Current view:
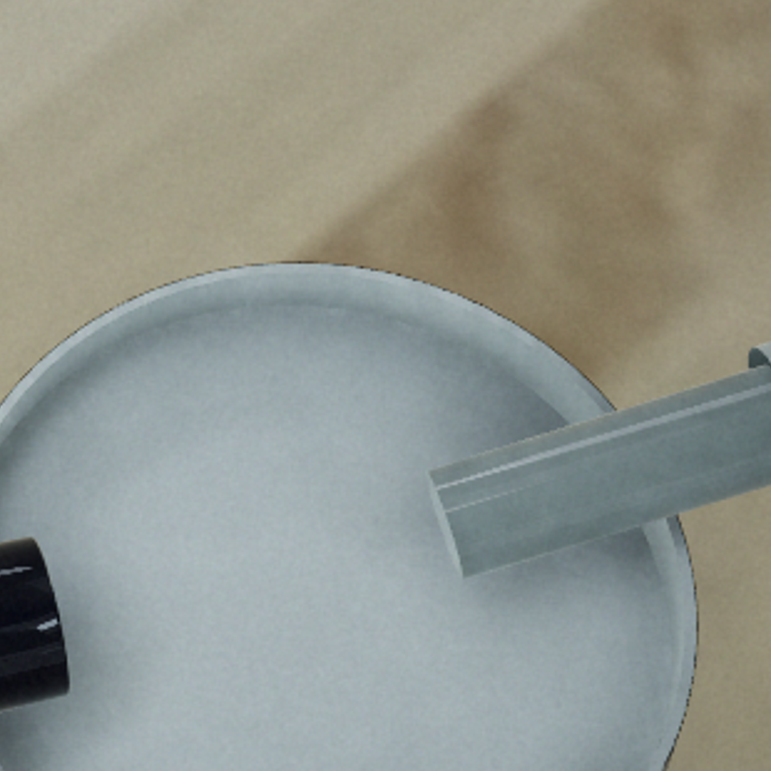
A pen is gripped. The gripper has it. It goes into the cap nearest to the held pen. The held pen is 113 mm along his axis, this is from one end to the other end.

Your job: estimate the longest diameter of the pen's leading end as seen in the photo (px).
114
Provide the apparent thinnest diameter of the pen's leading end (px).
9
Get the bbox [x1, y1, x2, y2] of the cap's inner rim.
[36, 550, 67, 680]
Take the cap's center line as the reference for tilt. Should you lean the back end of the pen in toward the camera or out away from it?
away
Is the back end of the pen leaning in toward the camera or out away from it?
toward
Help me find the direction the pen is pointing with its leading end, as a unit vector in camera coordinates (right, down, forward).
[-0.95, 0.31, 0.11]
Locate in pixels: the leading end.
(444, 525)
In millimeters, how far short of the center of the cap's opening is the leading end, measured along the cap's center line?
31.4 mm
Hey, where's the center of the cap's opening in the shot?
(51, 615)
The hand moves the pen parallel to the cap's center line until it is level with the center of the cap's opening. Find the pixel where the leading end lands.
(52, 611)
